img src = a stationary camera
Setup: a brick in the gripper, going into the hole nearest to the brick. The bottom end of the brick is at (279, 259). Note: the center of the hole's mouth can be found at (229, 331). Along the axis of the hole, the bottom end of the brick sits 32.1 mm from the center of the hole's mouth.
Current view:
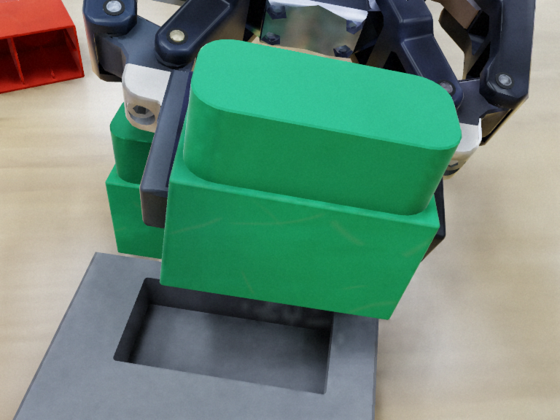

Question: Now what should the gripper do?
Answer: Tilt the brick's top 7.8° left, pivoting on its leading end. Roll it 6.1° clockwise, as seen from its top. Shift the brick 14 mm left and 3 mm toward the camera. Then guide it straight in.

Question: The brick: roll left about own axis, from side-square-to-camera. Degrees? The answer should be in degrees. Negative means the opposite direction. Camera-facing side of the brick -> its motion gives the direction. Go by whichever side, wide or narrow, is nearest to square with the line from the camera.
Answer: -9.9

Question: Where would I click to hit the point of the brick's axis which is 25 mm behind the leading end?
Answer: (297, 196)

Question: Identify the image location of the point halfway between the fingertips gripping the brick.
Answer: (290, 247)

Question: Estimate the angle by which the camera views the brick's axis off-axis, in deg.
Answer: 41.7

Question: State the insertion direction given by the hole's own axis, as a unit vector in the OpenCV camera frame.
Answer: [-0.06, 0.72, 0.69]

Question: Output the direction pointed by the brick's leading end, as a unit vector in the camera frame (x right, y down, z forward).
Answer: [-0.19, 0.69, 0.69]

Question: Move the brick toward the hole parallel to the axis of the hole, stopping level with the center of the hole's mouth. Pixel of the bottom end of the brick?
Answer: (273, 325)
